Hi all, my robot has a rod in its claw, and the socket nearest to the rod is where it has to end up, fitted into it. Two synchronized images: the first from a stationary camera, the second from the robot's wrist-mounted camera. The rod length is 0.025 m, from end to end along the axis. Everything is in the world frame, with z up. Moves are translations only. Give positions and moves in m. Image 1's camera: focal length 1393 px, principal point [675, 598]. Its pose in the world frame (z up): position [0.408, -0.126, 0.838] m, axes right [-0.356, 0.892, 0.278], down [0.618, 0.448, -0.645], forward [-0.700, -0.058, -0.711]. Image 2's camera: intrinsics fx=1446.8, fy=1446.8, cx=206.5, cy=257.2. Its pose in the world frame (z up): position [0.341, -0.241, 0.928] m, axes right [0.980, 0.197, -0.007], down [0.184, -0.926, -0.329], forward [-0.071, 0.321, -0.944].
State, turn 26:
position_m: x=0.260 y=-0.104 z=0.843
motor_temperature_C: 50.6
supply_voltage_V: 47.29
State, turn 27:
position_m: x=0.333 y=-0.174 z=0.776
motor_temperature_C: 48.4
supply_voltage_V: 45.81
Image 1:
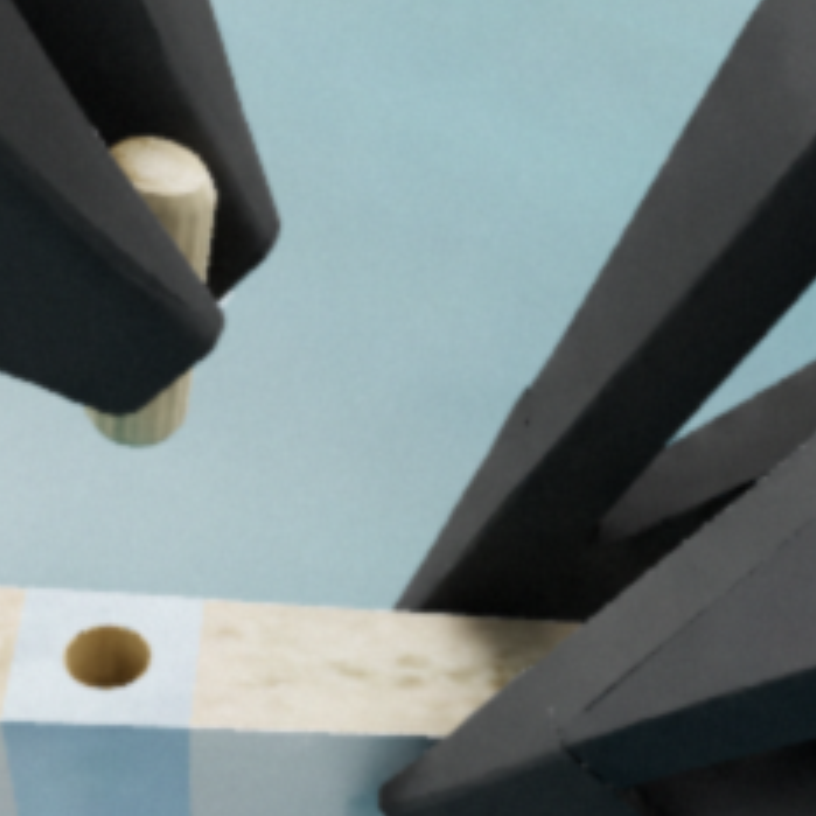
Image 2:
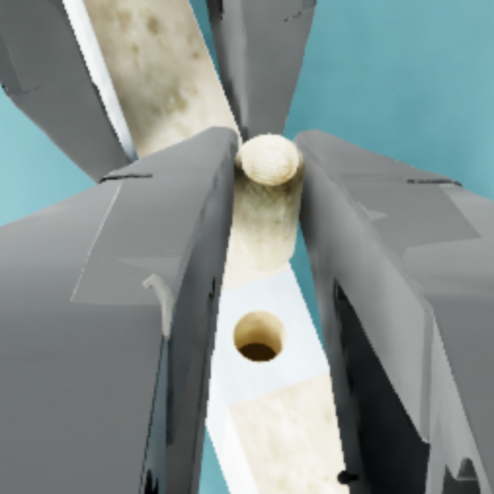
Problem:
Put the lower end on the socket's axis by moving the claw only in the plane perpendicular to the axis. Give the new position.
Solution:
x=0.334 y=-0.176 z=0.776
